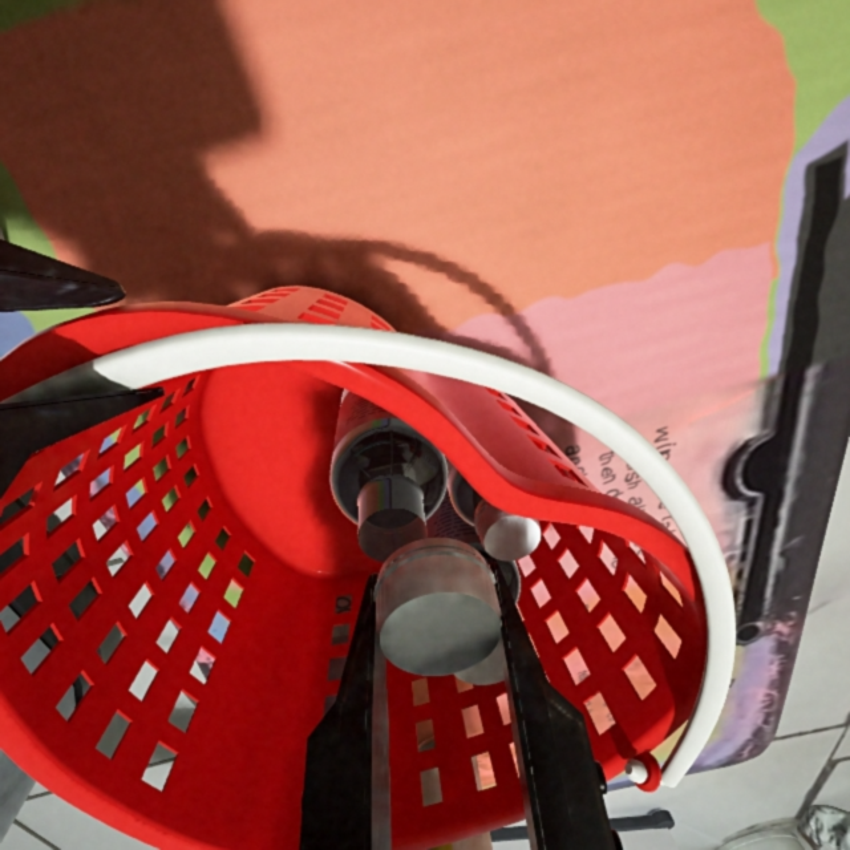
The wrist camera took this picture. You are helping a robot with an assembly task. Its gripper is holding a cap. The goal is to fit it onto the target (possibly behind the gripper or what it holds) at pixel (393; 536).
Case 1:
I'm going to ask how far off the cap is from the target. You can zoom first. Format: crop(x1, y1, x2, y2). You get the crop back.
crop(310, 420, 580, 690)
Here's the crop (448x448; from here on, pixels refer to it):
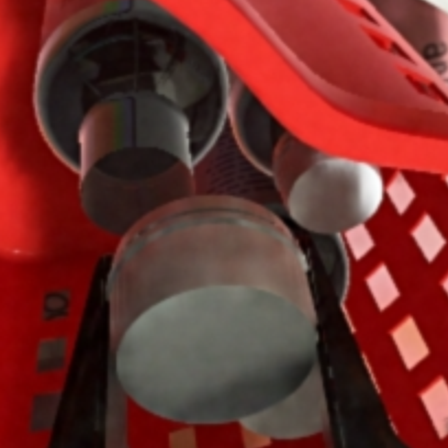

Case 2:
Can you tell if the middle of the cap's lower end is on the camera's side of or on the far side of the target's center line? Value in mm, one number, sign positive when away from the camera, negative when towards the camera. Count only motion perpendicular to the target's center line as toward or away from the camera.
-5

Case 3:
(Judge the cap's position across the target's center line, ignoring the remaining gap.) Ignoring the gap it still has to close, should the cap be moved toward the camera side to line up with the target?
No

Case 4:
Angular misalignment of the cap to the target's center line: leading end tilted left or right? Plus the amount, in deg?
right, 1°

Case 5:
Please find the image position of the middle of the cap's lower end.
[205, 264]

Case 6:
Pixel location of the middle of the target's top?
[138, 193]

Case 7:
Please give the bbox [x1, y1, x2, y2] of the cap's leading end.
[112, 192, 296, 329]

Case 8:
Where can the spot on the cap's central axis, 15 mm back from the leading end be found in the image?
[216, 350]

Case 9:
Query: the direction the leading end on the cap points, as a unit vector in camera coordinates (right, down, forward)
[-0.08, -0.46, 0.89]

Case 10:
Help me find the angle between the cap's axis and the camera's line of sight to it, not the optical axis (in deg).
46°

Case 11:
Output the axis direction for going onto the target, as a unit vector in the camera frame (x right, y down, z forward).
[-0.09, -0.45, 0.89]

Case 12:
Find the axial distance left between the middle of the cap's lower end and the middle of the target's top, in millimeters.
24 mm

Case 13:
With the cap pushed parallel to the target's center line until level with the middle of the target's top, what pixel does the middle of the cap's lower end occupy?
[190, 164]

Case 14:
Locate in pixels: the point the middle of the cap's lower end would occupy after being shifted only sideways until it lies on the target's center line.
[142, 297]
